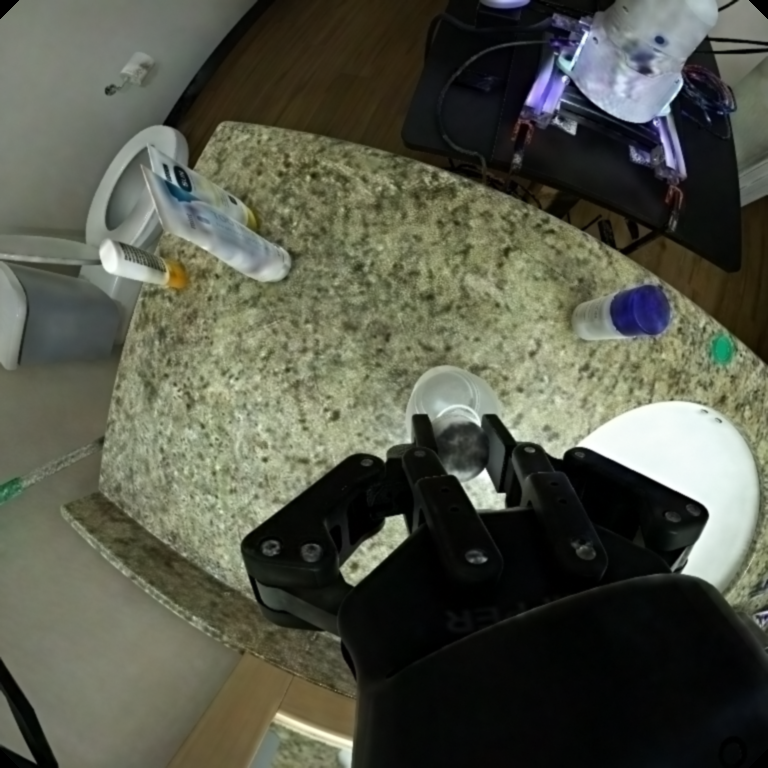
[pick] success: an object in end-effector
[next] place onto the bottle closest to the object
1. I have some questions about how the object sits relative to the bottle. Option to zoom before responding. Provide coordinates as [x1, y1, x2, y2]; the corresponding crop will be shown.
[370, 390, 480, 500]
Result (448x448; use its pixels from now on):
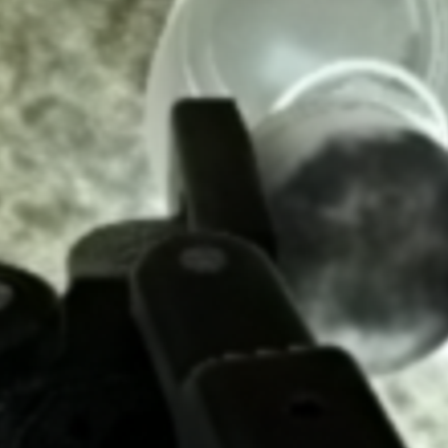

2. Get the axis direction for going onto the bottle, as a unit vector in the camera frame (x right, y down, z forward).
[0.12, -0.07, 0.99]

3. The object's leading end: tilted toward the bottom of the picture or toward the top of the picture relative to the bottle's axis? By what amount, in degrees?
up, 1°

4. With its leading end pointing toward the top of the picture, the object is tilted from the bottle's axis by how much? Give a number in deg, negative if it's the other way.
1

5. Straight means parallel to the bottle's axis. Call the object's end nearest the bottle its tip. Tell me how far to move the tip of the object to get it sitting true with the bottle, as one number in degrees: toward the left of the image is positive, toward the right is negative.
-7°

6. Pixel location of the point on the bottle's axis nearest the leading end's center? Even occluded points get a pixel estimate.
[378, 207]

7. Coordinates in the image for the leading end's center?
[333, 210]

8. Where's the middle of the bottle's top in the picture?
[370, 187]

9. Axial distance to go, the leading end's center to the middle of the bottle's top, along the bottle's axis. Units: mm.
Hard to tell from nearly end-on: about 8 to 28 mm. A side view would settle it.

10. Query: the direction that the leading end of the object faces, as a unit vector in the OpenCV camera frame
[0.01, -0.08, 1.00]

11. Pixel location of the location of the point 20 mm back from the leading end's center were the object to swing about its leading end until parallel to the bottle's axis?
[344, 252]

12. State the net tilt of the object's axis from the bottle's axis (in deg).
7°
